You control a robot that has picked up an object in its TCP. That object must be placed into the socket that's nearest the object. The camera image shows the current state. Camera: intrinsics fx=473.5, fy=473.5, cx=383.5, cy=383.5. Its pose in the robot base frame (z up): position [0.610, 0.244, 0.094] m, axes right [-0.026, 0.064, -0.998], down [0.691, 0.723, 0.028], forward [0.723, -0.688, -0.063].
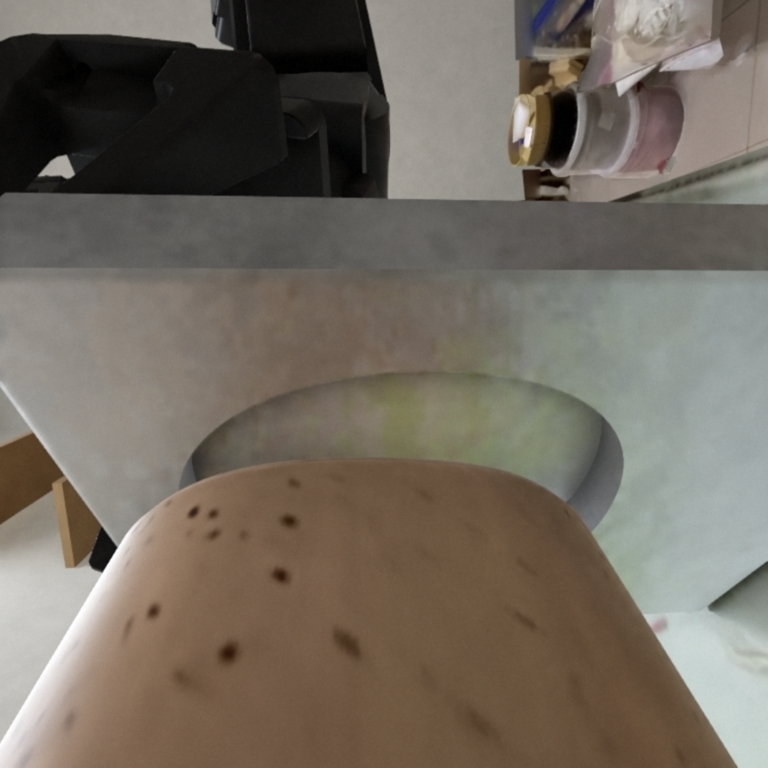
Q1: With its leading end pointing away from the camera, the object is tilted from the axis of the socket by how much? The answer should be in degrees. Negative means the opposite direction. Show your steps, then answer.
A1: Leading end at (361, 584)
20 mm back along its center line: (363, 720)
If it were straight, that would be at (366, 721)
The difference has a component of 0.9 px toward the camera
At about 1.54 px/mm, that's 0.9 / 1.54 = 0.6 mm
Its tail end leans asin(0.6 / 20) = 2° that way, so its leading end points away from the camera
Answer: 2
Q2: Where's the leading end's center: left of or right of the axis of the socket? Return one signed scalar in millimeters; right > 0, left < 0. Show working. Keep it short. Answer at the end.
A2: Leading end at (361, 584), socket at (403, 525)
Gap along the axis ≈ 13.0 mm
Pushed straight in, it lands at (359, 518)
Its miss has a component of 43.1 px left
Scale that way ≈ 5.03 px/mm
Offset = 43.1 / 5.03 = 8.6 mm
Answer: -8.6
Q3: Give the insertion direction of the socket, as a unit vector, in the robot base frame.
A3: [0.04, -1.00, 0.00]
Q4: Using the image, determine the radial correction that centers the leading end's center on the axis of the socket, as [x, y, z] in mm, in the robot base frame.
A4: [3.5, 0.1, -8.8]
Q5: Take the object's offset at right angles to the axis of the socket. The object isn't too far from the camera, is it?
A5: No, it isn't.
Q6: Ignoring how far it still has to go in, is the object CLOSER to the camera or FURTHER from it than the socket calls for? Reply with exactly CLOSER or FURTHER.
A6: CLOSER
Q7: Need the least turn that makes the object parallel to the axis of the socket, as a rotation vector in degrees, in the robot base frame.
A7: [-1, 0, -2]
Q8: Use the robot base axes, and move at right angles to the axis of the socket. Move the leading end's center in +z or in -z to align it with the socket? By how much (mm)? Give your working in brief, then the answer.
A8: Move right ≈ 8.6 mm, along [-0.06, 0.00, -1.00]
Move away from the camera ≈ 4.0 mm, along [1.00, 0.04, -0.06]
z: 8.6 × -1.0 + 4.0 × -0.06 = -8.8 mm
Answer: -z, 8.8 mm
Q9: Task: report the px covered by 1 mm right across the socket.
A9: 4.9
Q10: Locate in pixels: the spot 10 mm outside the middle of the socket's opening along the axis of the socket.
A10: (408, 573)
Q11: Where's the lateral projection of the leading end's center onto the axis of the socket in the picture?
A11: (410, 590)
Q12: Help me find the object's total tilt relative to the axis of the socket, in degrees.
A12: 2°
